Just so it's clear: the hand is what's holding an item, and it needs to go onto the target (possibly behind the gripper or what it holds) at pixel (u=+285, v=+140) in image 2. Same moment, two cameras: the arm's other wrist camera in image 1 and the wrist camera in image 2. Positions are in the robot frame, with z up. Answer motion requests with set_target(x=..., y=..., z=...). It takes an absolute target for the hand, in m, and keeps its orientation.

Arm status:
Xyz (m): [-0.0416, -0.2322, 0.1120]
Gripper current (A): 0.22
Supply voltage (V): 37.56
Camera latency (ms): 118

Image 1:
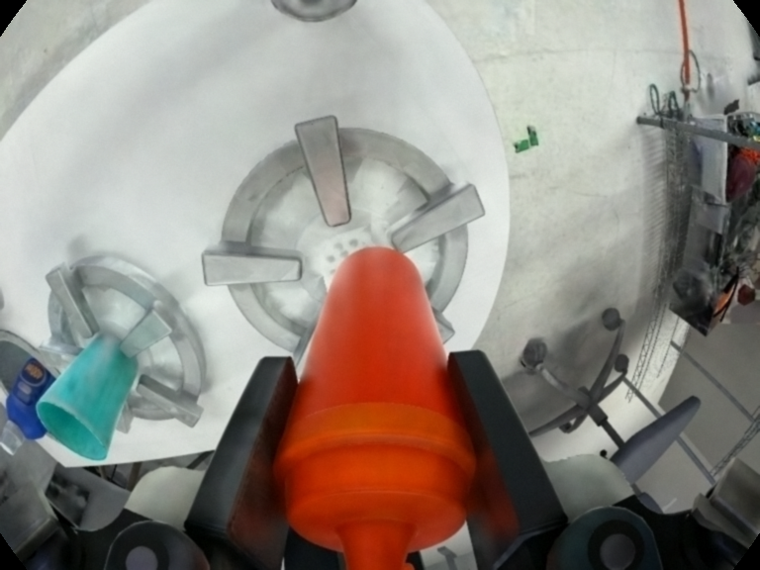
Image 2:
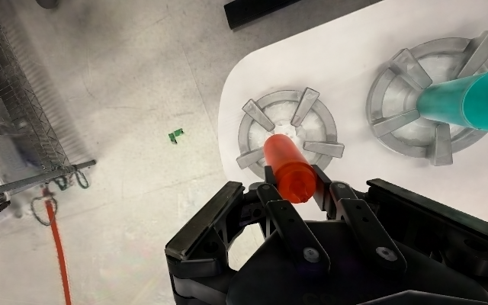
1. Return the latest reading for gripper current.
0.22 A
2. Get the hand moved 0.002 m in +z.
set_target(x=-0.0416, y=-0.2322, z=0.1140)
